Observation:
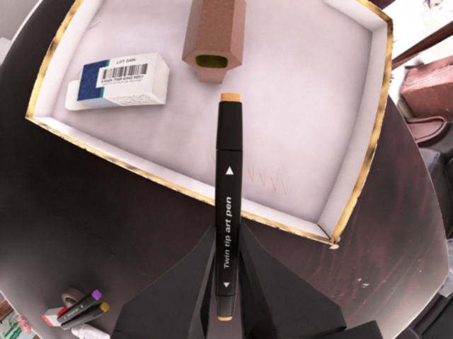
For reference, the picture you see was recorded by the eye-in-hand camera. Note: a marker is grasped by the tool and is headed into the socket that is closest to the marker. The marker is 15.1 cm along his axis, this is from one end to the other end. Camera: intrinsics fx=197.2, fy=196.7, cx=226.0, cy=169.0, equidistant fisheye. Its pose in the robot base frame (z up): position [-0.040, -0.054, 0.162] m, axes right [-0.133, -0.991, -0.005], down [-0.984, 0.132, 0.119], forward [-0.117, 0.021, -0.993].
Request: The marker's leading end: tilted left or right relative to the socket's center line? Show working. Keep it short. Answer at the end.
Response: Leading end at (230, 94)
50 mm back along its center line: (228, 187)
If it were straight, that would be at (222, 186)
The difference has a component of 5.3 px right
At about 1.85 px/mm, that's 5.3 / 1.85 = 2.9 mm
Its rear end leans asin(2.9 / 50) = 3° that way, so its leading end points left
So: left
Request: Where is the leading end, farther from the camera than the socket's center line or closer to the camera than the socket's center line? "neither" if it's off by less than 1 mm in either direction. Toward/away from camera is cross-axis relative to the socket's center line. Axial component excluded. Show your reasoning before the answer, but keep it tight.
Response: Leading end at (230, 94), socket at (211, 62)
Gap along the axis ≈ 24.7 mm
Pushed straight in, it lands at (233, 53)
Its miss has a component of 10.0 px closer to the camera
Scale that way ≈ 0.69 px/mm
Offset = 10.0 / 0.69 = 14.5 mm
So: closer
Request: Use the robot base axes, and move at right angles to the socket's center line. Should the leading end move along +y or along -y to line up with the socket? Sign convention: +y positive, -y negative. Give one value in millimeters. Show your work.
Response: Move right ≈ -12.4 mm, along [-0.21, -0.98, -0.07]
Move farther from the camera ≈ 14.5 mm, along [0.01, 0.06, -1.00]
y: -12.4 × -0.98 + 14.5 × 0.06 = 13.0 mm
So: 13.0
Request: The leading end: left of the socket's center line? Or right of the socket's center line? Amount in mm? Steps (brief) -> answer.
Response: Leading end at (230, 94), socket at (211, 62)
Gap along the axis ≈ 24.7 mm
Pushed straight in, it lands at (233, 53)
Its miss has a component of 21.0 px right
Scale that way ≈ 1.69 px/mm
Offset = 21.0 / 1.69 = 12.4 mm
So: 12.4 mm right
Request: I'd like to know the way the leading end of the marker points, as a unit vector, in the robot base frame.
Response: [0.99, -0.16, 0.01]
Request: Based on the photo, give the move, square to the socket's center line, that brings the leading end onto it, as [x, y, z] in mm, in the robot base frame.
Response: [2.8, 13.0, -13.7]
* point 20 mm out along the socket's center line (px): (208, 91)
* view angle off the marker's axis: 75°
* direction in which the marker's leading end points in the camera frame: [0.02, -0.99, -0.13]
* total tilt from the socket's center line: 3°
